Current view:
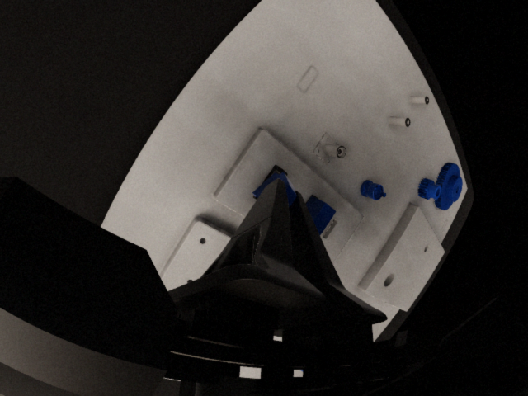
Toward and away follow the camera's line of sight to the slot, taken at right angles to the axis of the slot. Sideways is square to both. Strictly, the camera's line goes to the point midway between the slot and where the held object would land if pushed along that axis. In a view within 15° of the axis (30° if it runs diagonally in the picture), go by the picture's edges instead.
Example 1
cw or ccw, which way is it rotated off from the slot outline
cw
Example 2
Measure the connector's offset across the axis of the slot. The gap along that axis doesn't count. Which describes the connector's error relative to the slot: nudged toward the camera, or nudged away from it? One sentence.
It's nudged toward the camera.
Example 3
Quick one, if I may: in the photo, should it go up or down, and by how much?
Up, 2.0 mm
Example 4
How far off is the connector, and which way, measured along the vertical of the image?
2.0 mm toward the bottom
